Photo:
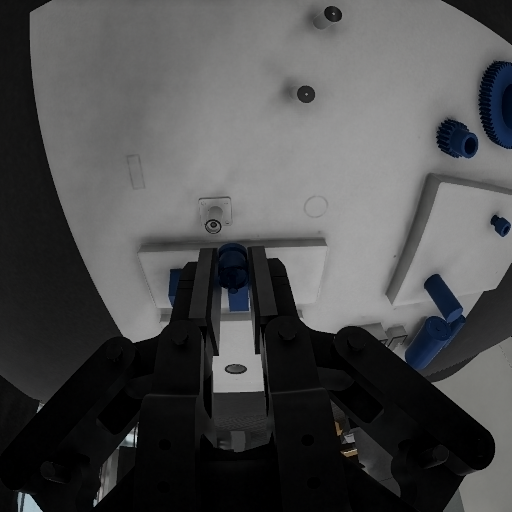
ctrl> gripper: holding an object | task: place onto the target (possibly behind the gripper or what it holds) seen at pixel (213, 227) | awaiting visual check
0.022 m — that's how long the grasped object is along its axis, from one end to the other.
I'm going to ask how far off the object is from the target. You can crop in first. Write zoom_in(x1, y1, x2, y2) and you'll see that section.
zoom_in(170, 190, 300, 320)
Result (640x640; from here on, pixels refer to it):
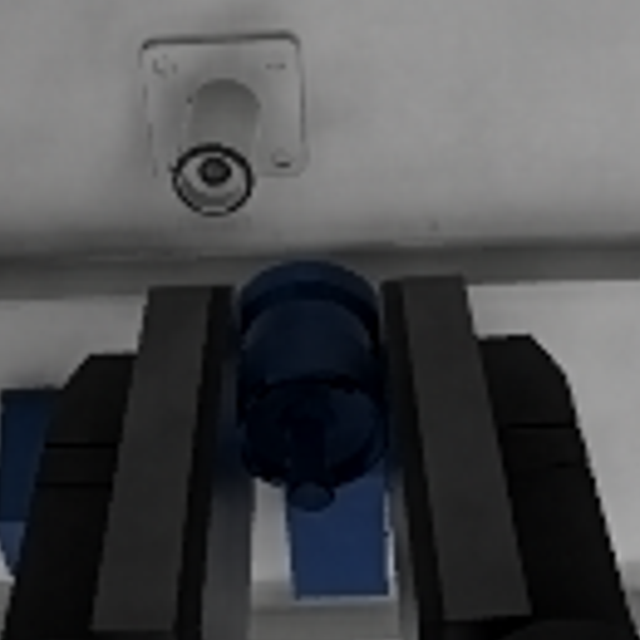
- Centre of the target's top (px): (212, 182)
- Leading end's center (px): (308, 323)
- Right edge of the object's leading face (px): (387, 330)
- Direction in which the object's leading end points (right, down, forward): [-0.07, -0.60, 0.80]
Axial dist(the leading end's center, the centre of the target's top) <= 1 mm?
No
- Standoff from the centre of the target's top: 21.4 mm
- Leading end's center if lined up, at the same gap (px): (193, 306)
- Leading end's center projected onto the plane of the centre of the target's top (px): (311, 198)
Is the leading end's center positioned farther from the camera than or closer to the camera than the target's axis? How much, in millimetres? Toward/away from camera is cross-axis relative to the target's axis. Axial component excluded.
0.9 mm farther
